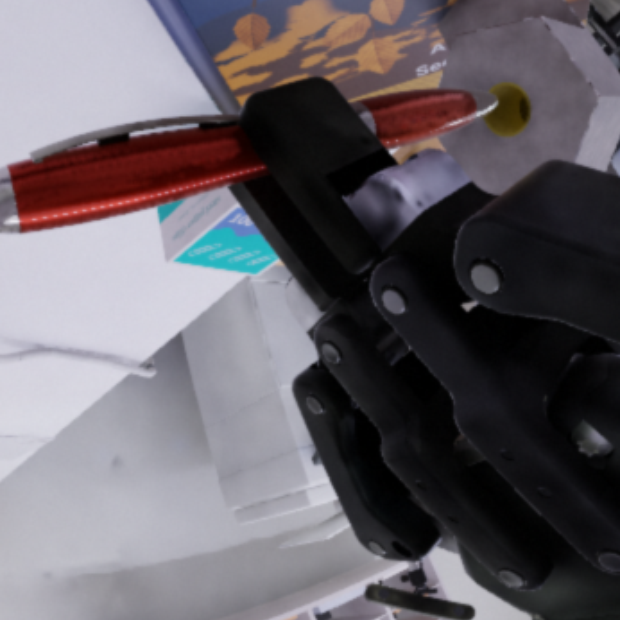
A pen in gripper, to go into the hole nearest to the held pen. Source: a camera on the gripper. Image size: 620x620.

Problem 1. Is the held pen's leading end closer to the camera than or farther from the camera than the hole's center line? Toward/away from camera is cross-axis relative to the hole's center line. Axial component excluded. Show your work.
Leading end at (493, 101), hole at (506, 109)
Gap along the axis ≈ 12.4 mm
Pushed straight in, it lands at (512, 100)
Its miss has a component of 6.7 px closer to the camera
Scale that way ≈ 2.87 px/mm
Offset = 6.7 / 2.87 = 2.3 mm
So: Closer

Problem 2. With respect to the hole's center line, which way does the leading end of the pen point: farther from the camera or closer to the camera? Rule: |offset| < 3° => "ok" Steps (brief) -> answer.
If it were straight, the pen would be seen about 28° from end-on
It's seen about 35° from end-on
Its back end leans 35 - 28 = 7° farther from the camera, so its leading end points closer to the camera
So: Closer

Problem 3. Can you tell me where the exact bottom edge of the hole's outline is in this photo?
(507, 134)

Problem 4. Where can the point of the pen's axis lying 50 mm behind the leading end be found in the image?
(368, 125)

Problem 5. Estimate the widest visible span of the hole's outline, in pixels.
49 px

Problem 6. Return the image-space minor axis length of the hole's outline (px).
43 px

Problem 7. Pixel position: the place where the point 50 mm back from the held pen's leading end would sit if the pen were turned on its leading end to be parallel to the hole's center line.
(384, 104)
